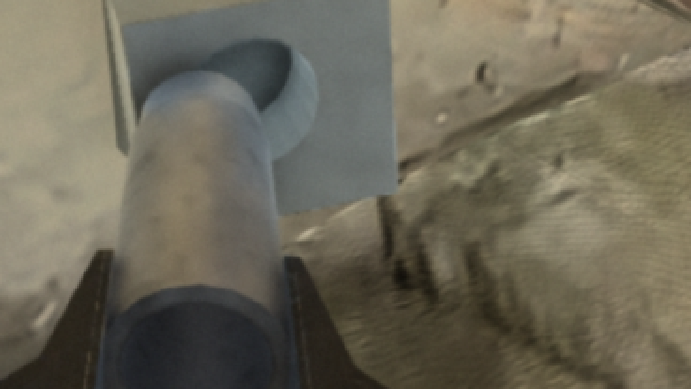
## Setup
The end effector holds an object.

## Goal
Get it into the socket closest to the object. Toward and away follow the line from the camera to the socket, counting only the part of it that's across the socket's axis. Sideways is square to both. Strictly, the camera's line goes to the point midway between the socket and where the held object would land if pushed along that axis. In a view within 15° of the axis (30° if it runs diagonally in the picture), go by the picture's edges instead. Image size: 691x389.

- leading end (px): (199, 126)
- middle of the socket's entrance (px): (250, 104)
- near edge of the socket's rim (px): (223, 45)
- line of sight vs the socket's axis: 27 deg
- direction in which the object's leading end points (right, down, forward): [0.00, -0.45, 0.90]
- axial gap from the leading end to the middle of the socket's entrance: 4 mm
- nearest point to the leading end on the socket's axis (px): (254, 111)
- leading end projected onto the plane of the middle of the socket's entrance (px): (196, 118)
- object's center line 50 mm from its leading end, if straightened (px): (255, 255)

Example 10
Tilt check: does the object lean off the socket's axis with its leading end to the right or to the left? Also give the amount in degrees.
right, 10 deg

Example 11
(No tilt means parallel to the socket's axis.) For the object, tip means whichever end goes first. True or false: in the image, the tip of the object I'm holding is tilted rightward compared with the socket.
True
